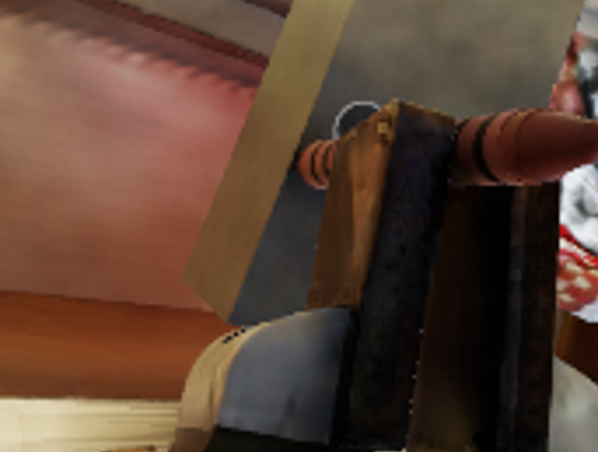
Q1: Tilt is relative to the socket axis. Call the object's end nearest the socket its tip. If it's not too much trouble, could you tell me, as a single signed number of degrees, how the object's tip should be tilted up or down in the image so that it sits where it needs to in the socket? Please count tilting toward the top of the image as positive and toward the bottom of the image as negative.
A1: +5°

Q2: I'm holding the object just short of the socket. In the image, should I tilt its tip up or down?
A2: Up

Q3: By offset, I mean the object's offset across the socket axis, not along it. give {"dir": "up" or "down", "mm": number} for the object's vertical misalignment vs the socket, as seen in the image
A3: {"dir": "down", "mm": 6.9}

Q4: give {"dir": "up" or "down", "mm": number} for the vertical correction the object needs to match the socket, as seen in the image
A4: {"dir": "up", "mm": 6.9}

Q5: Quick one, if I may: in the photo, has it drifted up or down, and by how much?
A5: Down, 6.9 mm

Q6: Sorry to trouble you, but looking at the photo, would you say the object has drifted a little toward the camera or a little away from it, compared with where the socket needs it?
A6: toward

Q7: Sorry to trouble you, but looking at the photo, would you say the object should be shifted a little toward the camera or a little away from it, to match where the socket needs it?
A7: away
